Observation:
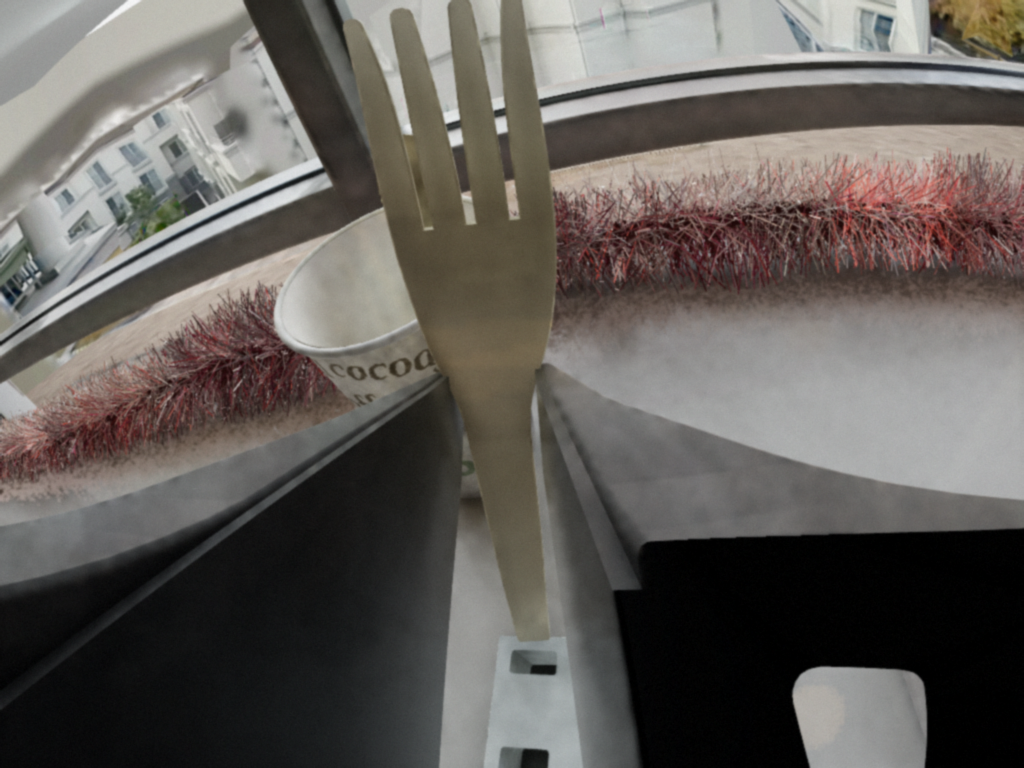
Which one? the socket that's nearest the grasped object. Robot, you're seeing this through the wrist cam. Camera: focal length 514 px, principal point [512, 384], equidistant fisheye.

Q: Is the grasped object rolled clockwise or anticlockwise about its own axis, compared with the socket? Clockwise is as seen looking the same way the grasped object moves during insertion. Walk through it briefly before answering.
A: Across its leading end, its midline runs from [517, 637] to [550, 635]
Matched to the socket, that would run from [518, 635] to [550, 637]
So it's rolled about 8° anticlockwise
Answer: Anticlockwise
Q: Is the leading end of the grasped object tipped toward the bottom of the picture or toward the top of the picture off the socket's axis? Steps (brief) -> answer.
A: Leading end at [534, 636]
50 mm back along its center line: [518, 546]
If it were straight, that would be at [481, 582]
The difference has a component of 34.5 px toward the top of the picture
At about 4.25 px/mm, that's 34.5 / 4.25 = 8.1 mm
Its rear end leans asin(8.1 / 50) = 9° that way, so its leading end points toward the bottom of the picture
Answer: Down
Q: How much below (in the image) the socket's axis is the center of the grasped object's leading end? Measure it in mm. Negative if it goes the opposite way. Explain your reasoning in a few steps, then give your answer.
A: Leading end at [534, 636], socket at [533, 662]
Gap along the axis ≈ 7.6 mm
Pushed straight in, it lands at [539, 641]
Its miss has a component of 19.7 px toward the top of the picture
Scale that way ≈ 3.06 px/mm
Offset = 19.7 / 3.06 = 6.4 mm
Answer: -6.4
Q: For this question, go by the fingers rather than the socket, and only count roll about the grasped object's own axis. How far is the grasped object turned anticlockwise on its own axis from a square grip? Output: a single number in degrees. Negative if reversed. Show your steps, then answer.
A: Across its leading end, its midline runs from [517, 637] to [550, 635]
Square in the fingers, that would run from [517, 637] to [550, 635]
So it's rolled about 0°
Answer: 0
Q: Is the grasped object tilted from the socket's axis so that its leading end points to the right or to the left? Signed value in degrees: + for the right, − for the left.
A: -9
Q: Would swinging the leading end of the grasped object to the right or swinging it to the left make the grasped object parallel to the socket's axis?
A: Right
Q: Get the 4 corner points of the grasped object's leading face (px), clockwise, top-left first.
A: [517, 632], [550, 630], [550, 640], [518, 642]
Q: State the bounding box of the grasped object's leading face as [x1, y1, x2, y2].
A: [517, 630, 550, 642]
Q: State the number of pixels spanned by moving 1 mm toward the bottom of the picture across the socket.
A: 3.1
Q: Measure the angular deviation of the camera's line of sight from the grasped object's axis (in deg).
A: 24°
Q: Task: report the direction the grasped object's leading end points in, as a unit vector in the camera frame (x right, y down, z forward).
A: [0.10, 0.78, 0.62]
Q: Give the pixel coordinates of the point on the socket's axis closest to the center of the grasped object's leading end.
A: [527, 657]
